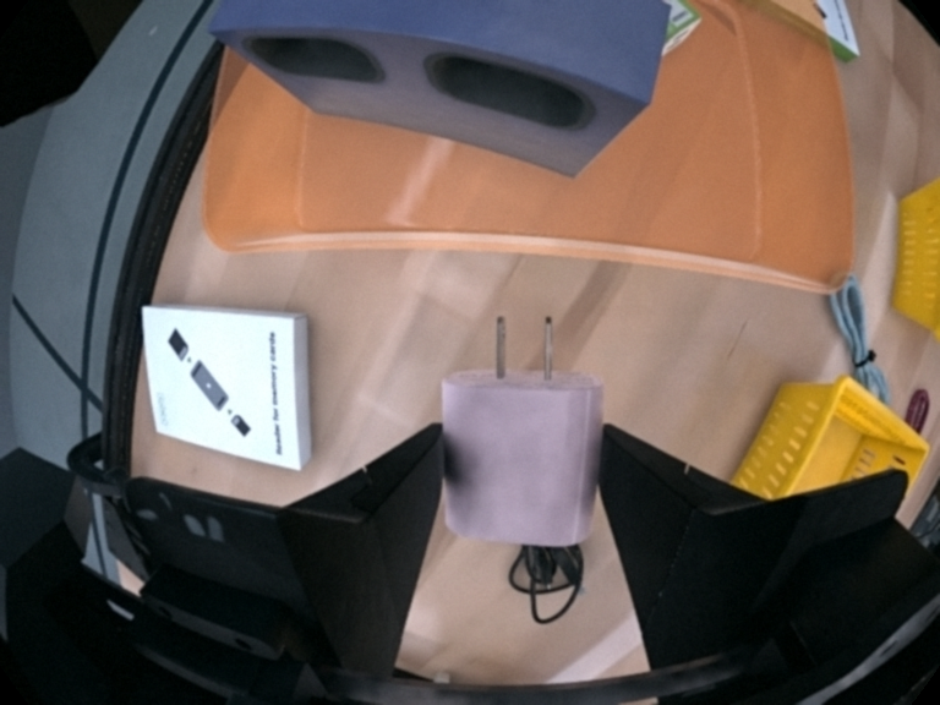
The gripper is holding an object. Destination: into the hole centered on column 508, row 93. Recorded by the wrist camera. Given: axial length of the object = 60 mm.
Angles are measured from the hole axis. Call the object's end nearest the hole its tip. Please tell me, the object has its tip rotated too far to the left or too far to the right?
Too far to the left.

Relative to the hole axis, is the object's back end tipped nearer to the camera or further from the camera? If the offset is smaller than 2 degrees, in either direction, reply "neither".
nearer

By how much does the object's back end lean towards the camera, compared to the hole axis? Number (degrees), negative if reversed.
7

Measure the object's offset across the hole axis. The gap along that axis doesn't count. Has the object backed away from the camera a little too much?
No

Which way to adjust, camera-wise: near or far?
Far.

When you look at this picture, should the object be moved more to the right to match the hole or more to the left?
left

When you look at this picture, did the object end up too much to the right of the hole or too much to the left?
right

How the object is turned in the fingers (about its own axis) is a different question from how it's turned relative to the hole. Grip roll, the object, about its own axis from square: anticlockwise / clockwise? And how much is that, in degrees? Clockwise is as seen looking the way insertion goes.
anticlockwise, 10 degrees

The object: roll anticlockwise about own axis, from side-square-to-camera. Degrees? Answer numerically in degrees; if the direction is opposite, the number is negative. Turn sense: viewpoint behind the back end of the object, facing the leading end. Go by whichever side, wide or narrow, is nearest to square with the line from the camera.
6

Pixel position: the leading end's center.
x=524, y=316

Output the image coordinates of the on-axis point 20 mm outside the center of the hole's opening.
x=487, y=151

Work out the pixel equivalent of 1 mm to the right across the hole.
3.4

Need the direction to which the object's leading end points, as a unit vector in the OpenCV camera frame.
[0.00, -1.00, -0.10]

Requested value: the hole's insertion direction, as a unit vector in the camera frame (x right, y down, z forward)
[0.30, -0.93, -0.22]

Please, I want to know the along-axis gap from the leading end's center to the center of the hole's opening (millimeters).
61 mm

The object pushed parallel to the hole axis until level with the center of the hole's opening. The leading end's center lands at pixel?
x=591, y=110
